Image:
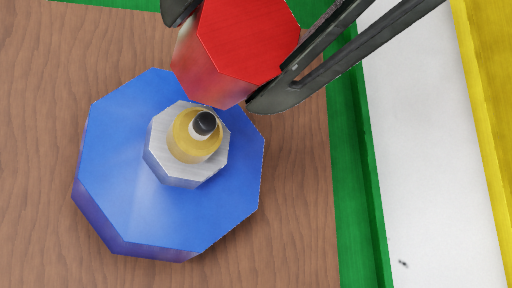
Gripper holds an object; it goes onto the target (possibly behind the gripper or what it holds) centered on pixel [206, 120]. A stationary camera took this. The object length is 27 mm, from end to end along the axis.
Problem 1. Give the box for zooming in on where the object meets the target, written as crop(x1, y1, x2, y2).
crop(130, 0, 320, 190)
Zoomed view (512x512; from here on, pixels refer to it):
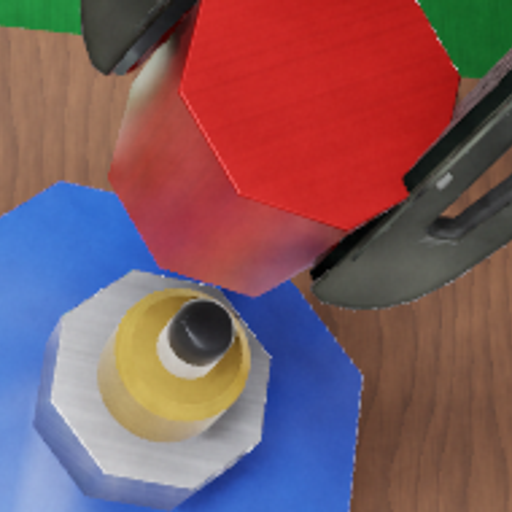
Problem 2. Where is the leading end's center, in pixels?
(234, 170)
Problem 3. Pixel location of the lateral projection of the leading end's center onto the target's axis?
(263, 257)
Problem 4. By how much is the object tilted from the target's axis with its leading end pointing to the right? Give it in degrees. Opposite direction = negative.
-1
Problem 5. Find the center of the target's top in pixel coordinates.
(207, 325)
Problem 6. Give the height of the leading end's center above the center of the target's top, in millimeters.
22.2 mm
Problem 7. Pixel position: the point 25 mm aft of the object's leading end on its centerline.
(316, 90)
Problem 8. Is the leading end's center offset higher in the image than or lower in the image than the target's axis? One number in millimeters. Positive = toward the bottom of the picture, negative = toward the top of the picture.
-8.8
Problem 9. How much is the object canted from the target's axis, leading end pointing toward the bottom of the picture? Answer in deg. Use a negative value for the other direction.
-6
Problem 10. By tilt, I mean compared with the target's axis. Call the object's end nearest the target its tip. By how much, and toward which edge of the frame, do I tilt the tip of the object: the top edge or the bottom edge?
6° toward the bottom edge
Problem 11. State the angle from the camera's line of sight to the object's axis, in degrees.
23°
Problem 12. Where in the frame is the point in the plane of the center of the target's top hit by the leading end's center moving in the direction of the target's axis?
(181, 246)
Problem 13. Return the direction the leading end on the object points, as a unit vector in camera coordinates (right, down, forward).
[-0.34, 0.16, 0.93]
